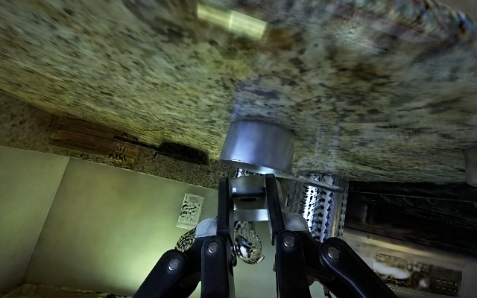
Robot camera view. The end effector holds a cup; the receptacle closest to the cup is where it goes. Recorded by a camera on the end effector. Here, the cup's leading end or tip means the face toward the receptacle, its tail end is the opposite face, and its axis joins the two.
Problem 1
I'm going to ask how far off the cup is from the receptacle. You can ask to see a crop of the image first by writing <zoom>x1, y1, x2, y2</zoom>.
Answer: <zoom>190, 140, 320, 270</zoom>
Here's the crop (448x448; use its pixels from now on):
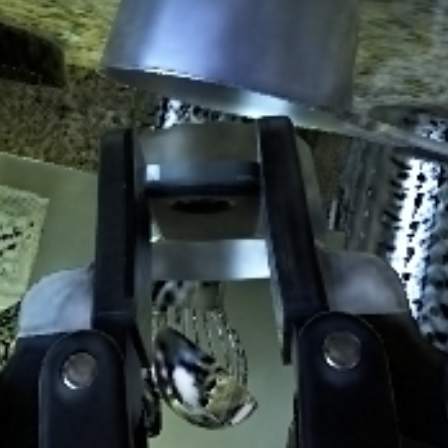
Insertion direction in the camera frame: [0.22, -0.96, 0.18]
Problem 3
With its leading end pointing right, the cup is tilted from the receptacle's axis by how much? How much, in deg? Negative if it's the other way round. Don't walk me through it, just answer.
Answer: -14
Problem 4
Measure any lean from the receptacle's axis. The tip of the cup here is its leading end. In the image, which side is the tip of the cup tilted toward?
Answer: Left
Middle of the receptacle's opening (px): [220, 100]
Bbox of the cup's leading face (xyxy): [114, 119, 308, 181]
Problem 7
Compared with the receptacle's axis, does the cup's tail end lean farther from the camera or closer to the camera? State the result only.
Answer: Closer
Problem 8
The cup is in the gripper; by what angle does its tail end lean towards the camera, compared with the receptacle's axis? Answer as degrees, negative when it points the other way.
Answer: 18
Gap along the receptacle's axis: 18.2 mm
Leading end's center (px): [211, 154]
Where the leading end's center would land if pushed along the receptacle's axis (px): [222, 100]
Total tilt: 22°
